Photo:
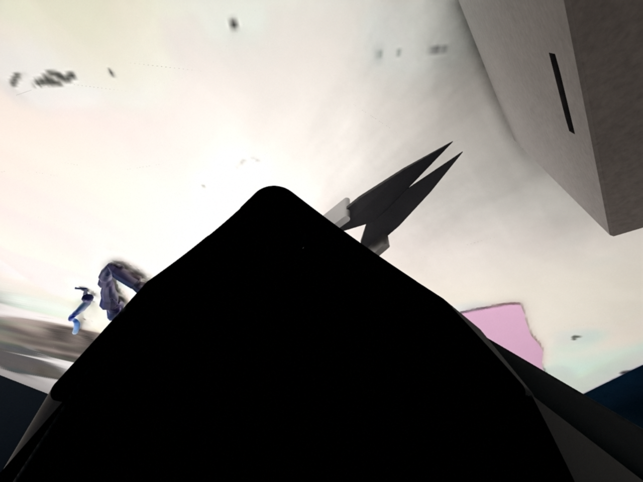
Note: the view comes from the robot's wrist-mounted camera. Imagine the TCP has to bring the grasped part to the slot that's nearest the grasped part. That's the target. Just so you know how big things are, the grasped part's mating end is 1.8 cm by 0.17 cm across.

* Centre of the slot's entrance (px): (562, 96)
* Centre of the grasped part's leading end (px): (457, 146)
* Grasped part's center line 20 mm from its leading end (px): (394, 198)
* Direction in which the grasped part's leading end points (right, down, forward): [0.60, -0.55, -0.58]
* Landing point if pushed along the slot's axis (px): (557, 86)
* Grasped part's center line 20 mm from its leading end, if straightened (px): (387, 189)
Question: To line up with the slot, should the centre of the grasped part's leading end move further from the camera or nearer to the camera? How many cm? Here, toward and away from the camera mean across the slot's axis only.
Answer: 0.01 cm further
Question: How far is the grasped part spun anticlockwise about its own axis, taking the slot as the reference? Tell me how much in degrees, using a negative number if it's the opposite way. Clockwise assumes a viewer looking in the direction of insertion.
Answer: -5
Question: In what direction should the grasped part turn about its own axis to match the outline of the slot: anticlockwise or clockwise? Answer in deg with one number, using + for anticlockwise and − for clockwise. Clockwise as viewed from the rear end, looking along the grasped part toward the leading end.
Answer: 5
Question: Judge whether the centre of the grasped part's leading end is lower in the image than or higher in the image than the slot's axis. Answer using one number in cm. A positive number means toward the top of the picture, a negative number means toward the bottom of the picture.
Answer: 0.23
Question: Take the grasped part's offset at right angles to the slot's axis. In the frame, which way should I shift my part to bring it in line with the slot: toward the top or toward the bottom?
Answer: bottom
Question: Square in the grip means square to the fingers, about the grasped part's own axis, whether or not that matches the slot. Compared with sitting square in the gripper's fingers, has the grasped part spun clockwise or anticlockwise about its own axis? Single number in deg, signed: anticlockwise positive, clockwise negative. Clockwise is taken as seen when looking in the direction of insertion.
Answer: -12
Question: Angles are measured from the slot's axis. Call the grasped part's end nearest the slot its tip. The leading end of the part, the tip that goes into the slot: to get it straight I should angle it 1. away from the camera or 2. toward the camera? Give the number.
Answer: 1
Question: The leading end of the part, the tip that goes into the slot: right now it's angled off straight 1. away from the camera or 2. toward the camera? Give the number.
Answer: 2
